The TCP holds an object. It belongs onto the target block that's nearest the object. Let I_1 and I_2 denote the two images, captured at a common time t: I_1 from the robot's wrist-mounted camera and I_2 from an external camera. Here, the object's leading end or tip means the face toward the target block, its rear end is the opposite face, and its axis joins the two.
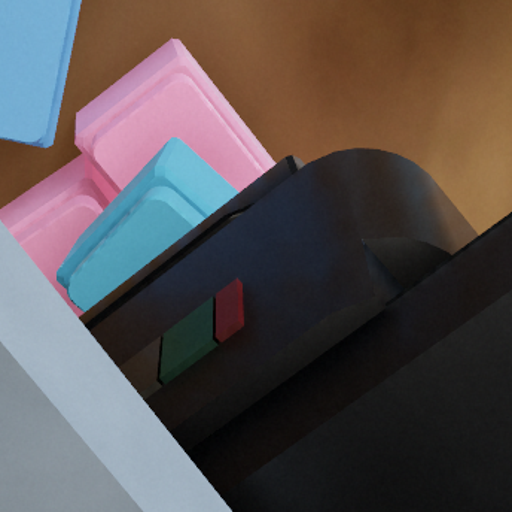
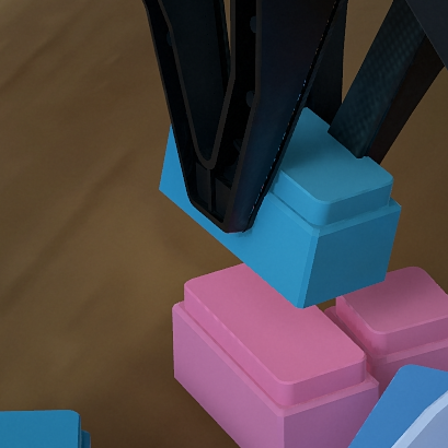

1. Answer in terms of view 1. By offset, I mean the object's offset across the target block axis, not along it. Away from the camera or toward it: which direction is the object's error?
Away from the camera.
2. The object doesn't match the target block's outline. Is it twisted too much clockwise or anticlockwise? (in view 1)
anticlockwise
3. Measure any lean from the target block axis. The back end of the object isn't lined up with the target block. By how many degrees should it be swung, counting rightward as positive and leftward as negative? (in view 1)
+10°
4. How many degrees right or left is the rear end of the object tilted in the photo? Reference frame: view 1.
10° left.
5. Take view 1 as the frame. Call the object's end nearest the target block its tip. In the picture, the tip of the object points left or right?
right
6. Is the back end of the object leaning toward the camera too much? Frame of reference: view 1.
Yes
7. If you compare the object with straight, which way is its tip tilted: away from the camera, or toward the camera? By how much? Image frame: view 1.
Away from the camera, 4 degrees
